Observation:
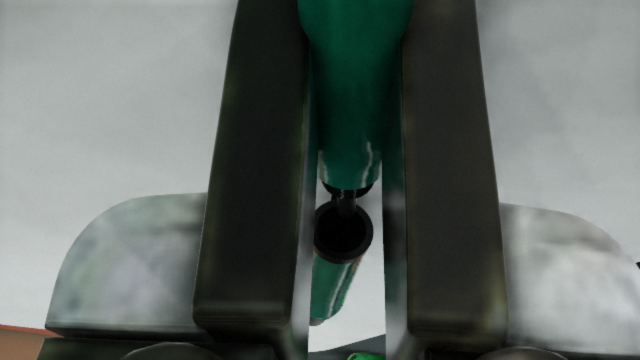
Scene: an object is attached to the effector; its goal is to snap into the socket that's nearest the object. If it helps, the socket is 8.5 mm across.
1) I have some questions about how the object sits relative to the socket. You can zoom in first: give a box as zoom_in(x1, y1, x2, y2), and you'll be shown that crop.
zoom_in(270, 110, 440, 280)
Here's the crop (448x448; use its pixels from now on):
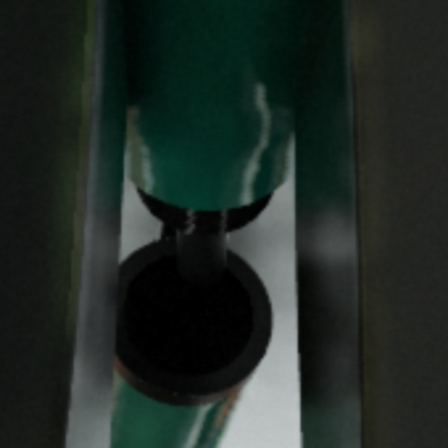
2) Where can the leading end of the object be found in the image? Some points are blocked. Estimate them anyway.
(201, 263)
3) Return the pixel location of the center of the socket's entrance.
(188, 313)
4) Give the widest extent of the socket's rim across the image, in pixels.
132
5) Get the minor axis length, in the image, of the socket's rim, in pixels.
119
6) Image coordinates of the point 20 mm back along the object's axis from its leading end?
(206, 135)
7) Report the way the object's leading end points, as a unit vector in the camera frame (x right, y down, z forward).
[0.03, 0.39, 0.92]
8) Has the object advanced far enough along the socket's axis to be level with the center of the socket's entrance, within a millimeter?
Yes
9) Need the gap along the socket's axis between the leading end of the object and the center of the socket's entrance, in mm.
1
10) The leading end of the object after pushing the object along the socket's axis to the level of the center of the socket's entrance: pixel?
(199, 268)
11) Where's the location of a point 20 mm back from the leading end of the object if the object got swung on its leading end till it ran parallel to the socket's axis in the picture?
(251, 107)
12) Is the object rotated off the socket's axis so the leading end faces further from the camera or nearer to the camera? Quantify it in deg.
6.9° further
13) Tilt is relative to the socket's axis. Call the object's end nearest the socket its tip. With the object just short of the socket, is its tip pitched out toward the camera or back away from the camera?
Back away from the camera
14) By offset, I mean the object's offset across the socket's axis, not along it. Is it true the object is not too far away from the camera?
No
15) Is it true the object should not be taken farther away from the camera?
Yes
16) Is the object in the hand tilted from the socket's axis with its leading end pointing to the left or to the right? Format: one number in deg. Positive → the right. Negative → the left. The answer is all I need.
+5.3
